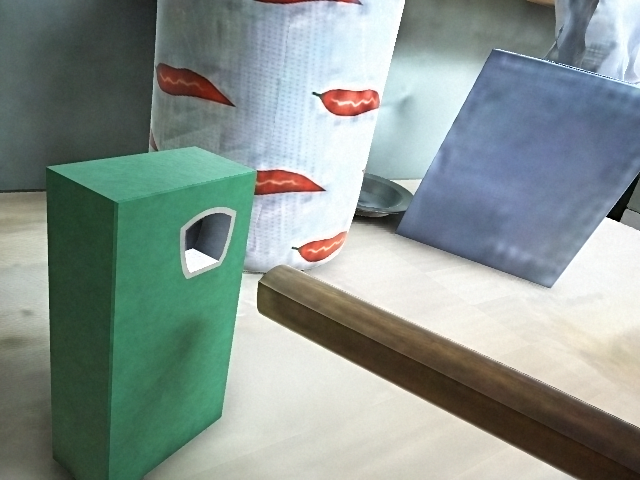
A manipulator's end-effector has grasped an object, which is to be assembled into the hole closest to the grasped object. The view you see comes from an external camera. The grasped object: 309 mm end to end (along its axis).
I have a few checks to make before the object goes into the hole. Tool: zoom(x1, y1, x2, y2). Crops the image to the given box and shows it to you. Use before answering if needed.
zoom(140, 120, 460, 440)
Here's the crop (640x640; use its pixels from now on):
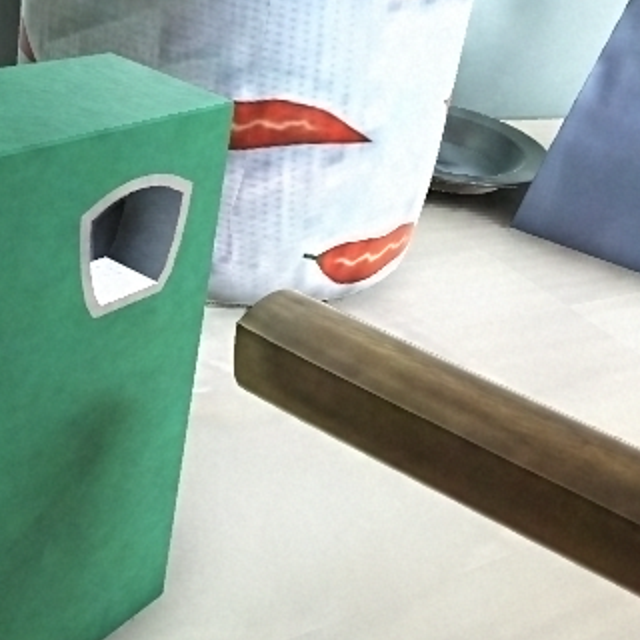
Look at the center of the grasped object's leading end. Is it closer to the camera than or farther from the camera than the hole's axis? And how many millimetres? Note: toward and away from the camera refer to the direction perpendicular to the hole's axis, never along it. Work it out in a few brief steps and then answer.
Leading end at [260, 332], hole at [135, 242]
Gap along the axis ≈ 20.0 mm
Pushed straight in, it lands at [154, 278]
Its miss has a component of 33.2 px farther from the camera
Scale that way ≈ 4.13 px/mm
Offset = 33.2 / 4.13 = 8.0 mm
So: 8.0 mm farther
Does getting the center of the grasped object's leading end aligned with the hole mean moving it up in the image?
Yes
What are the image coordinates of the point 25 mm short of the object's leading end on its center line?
[415, 410]
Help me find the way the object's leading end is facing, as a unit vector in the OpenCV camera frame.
[-0.83, -0.36, 0.42]
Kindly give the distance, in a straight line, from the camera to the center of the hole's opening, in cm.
14.8 cm
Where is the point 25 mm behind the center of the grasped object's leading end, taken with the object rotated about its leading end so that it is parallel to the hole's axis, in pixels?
[414, 410]
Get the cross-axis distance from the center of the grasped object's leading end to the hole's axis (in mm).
8.7
